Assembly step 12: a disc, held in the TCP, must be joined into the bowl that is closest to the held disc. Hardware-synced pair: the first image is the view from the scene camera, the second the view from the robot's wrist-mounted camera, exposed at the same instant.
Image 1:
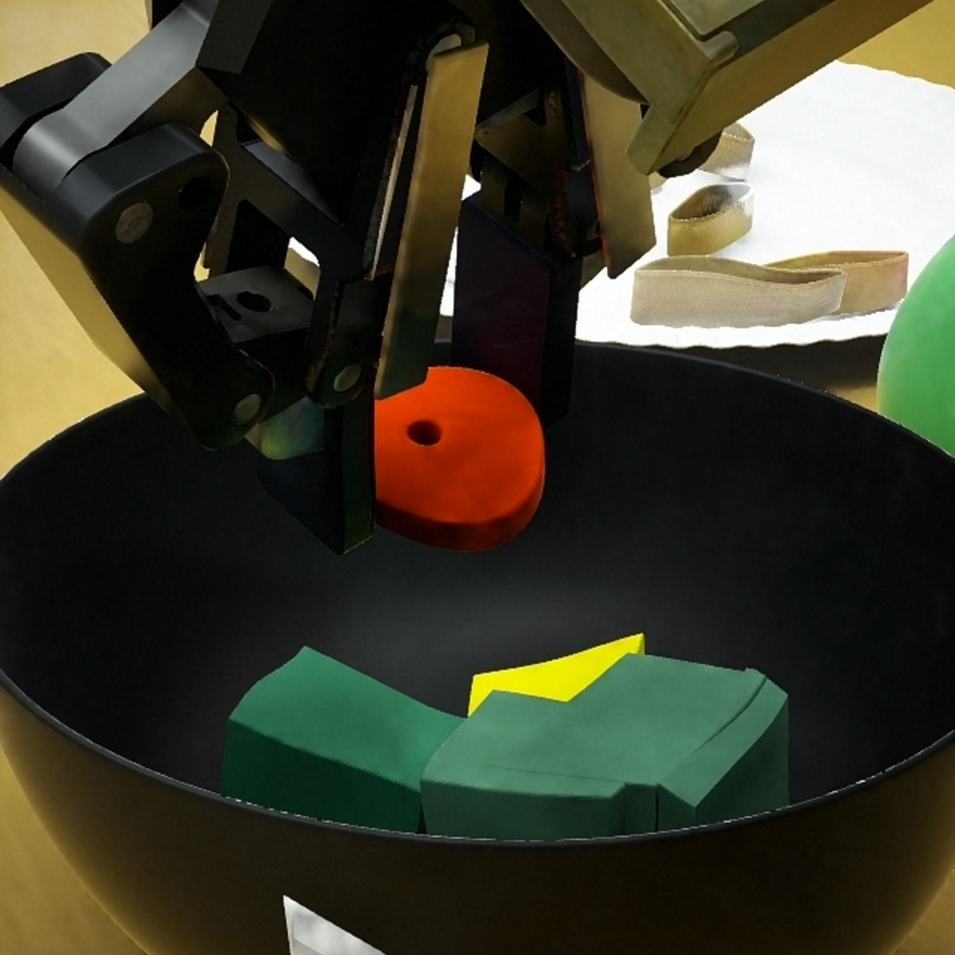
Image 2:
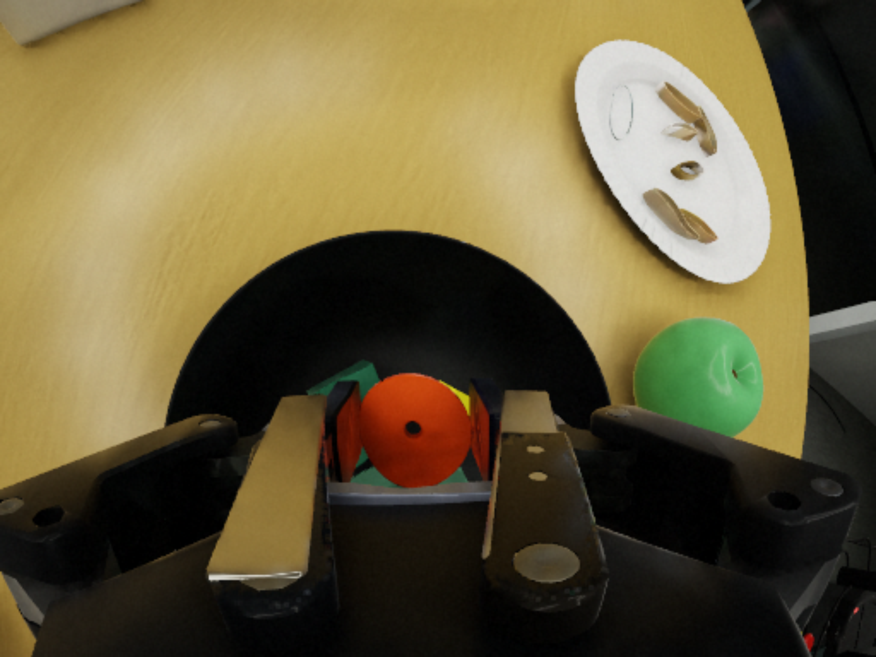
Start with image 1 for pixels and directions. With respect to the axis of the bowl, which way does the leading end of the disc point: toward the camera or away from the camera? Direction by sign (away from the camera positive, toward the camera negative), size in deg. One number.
20
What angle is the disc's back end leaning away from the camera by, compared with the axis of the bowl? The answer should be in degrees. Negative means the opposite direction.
-20
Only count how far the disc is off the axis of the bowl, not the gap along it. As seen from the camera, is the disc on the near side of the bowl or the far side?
far
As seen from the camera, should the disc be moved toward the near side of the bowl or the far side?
near
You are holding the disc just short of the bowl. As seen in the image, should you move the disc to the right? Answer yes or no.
Yes
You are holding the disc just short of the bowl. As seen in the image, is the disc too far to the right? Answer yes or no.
No
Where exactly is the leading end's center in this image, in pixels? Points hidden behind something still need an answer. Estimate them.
(438, 475)
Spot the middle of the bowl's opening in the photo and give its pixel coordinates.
(496, 549)
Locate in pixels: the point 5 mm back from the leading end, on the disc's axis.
(438, 453)
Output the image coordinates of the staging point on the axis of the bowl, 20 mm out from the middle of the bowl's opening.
(499, 434)
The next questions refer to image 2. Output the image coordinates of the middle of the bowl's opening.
(411, 471)
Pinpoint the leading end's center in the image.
(415, 429)
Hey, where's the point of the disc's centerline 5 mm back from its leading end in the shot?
(415, 434)
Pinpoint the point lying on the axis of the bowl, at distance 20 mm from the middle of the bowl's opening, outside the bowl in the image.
(426, 480)
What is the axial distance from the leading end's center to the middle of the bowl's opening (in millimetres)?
7.6
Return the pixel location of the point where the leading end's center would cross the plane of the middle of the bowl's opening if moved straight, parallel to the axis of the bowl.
(410, 428)
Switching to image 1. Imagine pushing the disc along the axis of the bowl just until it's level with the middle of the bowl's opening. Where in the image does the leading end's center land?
(438, 517)
